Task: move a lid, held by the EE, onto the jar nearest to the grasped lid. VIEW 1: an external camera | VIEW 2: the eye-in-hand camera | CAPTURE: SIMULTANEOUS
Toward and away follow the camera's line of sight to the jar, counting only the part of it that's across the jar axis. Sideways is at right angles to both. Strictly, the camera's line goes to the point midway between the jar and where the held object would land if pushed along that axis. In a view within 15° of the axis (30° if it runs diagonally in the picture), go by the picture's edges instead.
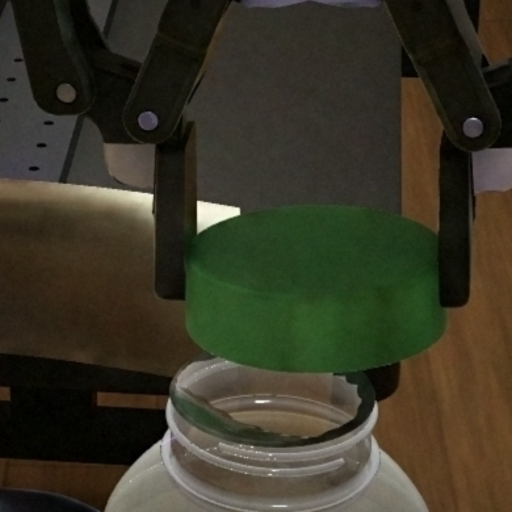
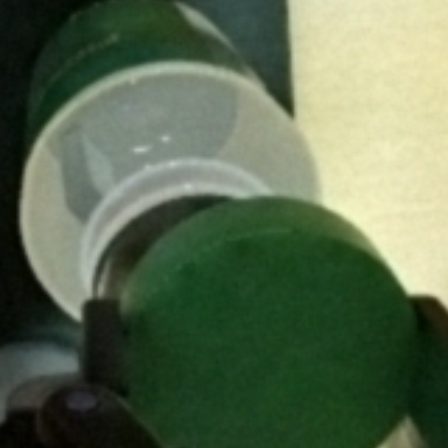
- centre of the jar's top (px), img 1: (271, 389)
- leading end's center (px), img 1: (316, 321)
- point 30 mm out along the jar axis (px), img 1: (275, 277)
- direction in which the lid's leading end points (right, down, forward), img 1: [0.04, 0.94, 0.34]
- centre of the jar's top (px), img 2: (198, 294)
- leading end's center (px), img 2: (259, 334)
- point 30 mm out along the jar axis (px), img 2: (223, 372)
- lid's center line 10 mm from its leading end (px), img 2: (267, 357)
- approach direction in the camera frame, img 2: [-0.06, -0.52, 0.85]
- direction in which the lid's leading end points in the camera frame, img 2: [0.00, -0.42, 0.91]
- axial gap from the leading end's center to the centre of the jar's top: 18.8 mm
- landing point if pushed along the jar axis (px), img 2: (241, 288)
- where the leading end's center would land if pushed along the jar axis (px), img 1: (313, 390)

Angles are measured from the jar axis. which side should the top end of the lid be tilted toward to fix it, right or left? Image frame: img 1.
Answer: right

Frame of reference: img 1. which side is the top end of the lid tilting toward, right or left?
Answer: left

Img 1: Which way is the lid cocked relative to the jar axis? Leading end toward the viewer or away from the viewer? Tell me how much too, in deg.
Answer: 7° toward

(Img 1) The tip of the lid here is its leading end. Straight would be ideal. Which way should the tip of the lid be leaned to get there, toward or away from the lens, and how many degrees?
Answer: Away from the lens, 7°

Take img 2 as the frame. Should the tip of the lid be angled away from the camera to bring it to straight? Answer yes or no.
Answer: no

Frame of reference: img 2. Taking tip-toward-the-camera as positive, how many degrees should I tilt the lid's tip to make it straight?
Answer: 7 degrees

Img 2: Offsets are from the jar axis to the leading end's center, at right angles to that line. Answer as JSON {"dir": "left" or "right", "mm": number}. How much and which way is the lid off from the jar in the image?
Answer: {"dir": "right", "mm": 9.5}

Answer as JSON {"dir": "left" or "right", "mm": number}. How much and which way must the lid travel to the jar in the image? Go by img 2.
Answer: {"dir": "left", "mm": 9.5}
